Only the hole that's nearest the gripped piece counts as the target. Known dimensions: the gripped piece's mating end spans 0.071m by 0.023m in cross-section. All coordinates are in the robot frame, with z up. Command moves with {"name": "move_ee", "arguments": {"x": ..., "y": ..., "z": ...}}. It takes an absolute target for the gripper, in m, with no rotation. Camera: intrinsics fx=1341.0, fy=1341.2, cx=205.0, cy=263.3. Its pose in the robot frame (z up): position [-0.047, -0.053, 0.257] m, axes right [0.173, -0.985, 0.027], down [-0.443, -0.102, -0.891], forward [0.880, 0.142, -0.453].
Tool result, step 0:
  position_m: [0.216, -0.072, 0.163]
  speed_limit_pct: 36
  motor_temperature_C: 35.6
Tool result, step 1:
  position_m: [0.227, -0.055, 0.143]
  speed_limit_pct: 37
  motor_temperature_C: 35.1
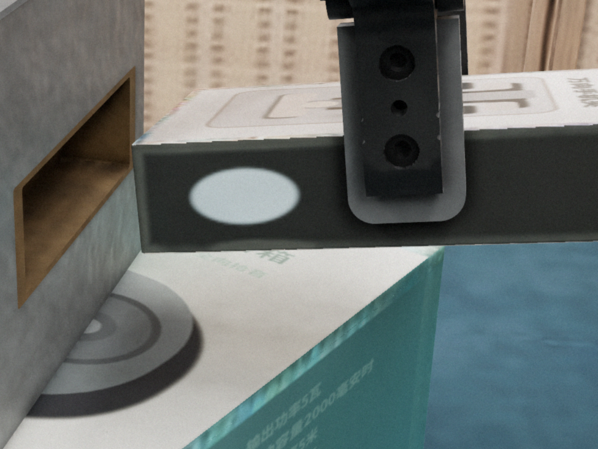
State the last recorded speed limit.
37%
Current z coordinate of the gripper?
0.143 m
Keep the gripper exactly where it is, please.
{"name": "move_ee", "arguments": {"x": 0.227, "y": -0.055, "z": 0.143}}
